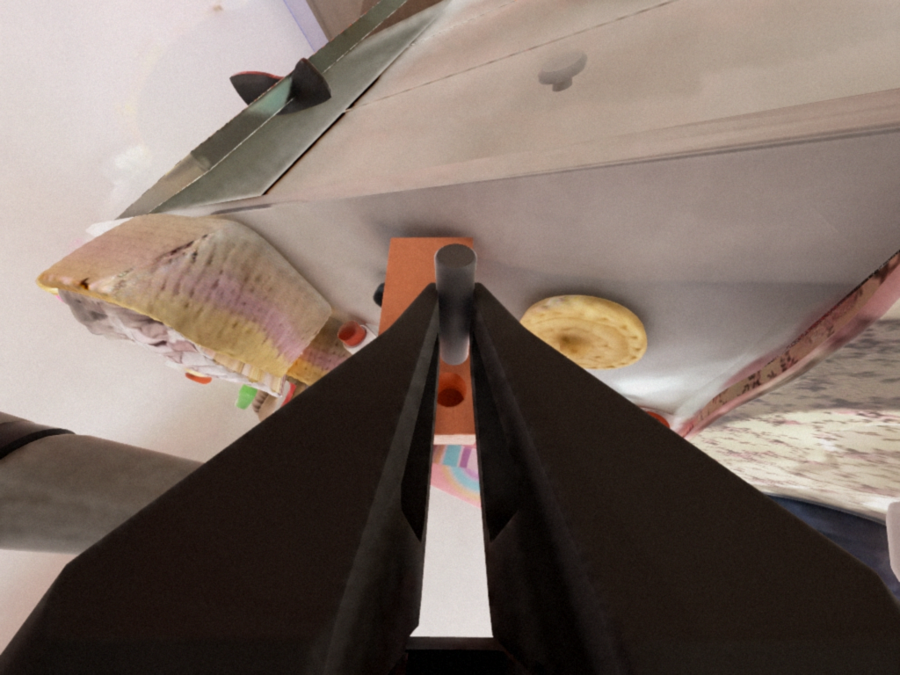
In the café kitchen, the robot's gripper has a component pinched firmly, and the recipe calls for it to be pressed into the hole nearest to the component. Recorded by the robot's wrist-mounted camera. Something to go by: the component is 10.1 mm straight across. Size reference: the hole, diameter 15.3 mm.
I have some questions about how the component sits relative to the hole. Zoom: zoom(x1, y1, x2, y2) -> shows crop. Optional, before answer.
zoom(350, 270, 510, 430)
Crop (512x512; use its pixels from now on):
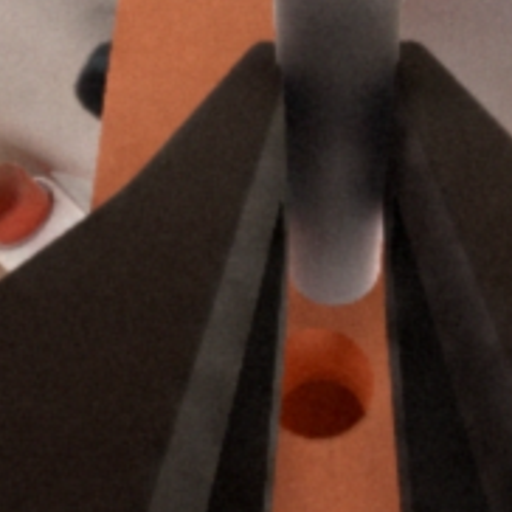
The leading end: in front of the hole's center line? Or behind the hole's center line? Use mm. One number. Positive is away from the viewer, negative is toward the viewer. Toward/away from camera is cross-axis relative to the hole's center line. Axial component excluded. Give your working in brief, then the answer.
Leading end at (333,273), hole at (317,382)
Gap along the axis ≈ 23.9 mm
Pushed straight in, it lands at (333,337)
Its miss has a component of 44.4 px away from the viewer
Scale that way ≈ 7.09 px/mm
Offset = 44.4 / 7.09 = 6.3 mm
Answer: 6.3
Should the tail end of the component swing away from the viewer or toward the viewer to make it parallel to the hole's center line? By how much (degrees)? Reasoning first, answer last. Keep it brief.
Leading end at (333,273)
30 mm back along its center line: (336,90)
If it were straight, that would be at (333,140)
The difference has a component of 53.1 px away from the viewer
At about 9.96 px/mm, that's 53.1 / 9.96 = 5.3 mm
Its tail end leans asin(5.3 / 30) = 10° that way, so its leading end points toward the viewer
Answer: toward, 10 degrees
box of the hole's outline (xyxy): [261, 328, 374, 439]
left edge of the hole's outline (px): (260,384)
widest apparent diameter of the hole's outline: 114 px
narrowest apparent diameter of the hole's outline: 111 px
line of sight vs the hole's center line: 15 degrees
